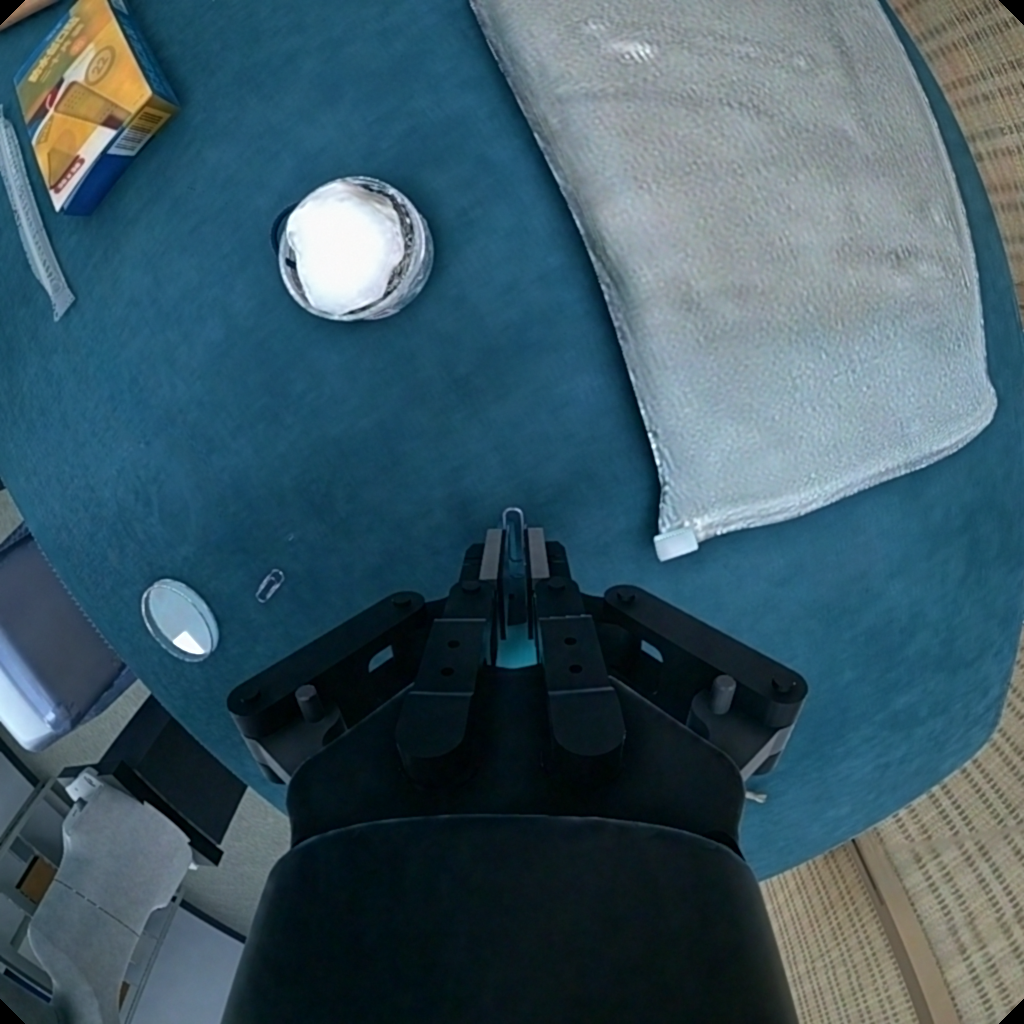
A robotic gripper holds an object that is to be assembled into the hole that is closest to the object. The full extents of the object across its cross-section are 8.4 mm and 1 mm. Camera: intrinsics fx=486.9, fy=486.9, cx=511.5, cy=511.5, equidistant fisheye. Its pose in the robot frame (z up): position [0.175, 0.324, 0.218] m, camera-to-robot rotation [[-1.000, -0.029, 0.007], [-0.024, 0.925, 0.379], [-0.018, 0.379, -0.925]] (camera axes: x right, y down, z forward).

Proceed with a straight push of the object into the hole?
Not yet. Tilt the object's tail end 4° right, pivoting on its leading end. Move the object 6 mm left and 8 mm closer to the camera. Then guide it straight in.
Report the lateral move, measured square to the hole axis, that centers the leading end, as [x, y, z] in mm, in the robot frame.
[6.2, 0.0, 7.9]
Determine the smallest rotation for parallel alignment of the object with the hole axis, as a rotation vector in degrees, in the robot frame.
[0, 0, -4]
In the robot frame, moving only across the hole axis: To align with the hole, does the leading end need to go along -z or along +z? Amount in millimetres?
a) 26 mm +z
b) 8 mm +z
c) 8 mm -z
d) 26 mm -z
b
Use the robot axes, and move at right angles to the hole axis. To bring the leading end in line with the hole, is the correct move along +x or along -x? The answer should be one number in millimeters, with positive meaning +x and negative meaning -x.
6
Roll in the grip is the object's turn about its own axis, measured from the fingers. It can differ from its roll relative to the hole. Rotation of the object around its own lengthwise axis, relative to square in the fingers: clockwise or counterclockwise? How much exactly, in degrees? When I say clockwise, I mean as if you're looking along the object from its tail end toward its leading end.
Clockwise, 1°
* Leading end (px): (517, 578)
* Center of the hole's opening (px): (500, 596)
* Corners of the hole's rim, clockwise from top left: (484, 593), (515, 594), (515, 599), (484, 598)
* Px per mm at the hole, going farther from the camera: 1.5
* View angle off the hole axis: 58°
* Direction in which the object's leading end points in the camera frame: [0.05, 0.93, 0.37]
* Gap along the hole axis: 3 mm
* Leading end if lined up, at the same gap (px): (500, 589)
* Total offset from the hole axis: 10 mm
